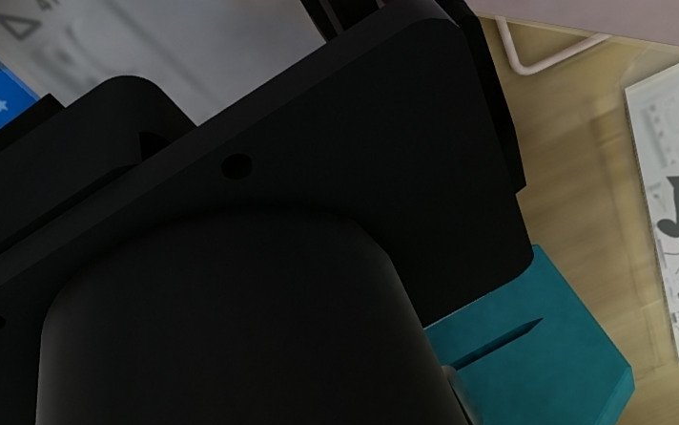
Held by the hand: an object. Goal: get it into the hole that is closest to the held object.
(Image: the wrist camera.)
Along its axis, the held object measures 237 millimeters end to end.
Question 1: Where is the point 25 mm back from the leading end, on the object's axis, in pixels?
(394, 309)
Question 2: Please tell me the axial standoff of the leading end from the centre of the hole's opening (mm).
1.4
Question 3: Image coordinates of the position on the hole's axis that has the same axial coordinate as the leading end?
(460, 362)
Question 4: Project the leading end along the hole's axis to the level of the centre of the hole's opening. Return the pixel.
(417, 336)
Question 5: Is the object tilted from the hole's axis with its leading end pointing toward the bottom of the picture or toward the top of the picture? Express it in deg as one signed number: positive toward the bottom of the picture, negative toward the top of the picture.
+8
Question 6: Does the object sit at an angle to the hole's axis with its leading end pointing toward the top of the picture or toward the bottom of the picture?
Down
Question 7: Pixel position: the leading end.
(416, 335)
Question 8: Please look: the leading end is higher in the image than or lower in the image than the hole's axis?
Higher
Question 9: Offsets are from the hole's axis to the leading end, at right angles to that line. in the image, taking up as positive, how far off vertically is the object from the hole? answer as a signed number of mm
+17.4 mm
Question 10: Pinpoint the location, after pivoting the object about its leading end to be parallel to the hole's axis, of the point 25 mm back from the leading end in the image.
(396, 314)
